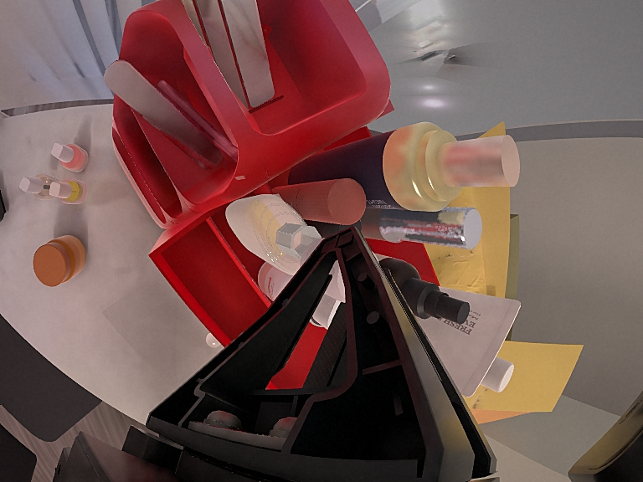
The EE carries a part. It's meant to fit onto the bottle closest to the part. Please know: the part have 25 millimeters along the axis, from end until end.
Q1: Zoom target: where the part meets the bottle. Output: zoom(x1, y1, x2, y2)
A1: zoom(240, 200, 360, 320)
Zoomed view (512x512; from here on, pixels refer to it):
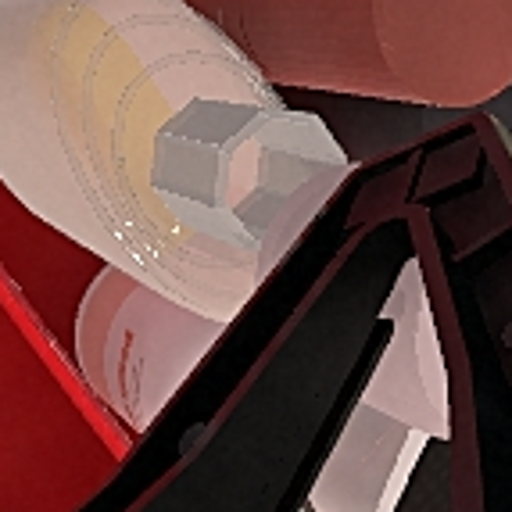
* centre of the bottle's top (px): x=282, y=182
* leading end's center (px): x=352, y=273
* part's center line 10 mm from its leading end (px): x=414, y=293
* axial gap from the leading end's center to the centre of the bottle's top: 18.9 mm
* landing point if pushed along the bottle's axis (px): x=266, y=240
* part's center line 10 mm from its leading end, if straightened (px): x=407, y=294

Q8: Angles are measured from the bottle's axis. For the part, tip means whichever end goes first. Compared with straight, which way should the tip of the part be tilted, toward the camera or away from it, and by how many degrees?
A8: Away from the camera, 4°

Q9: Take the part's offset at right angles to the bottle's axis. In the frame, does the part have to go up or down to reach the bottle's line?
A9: It has to go up in the frame.
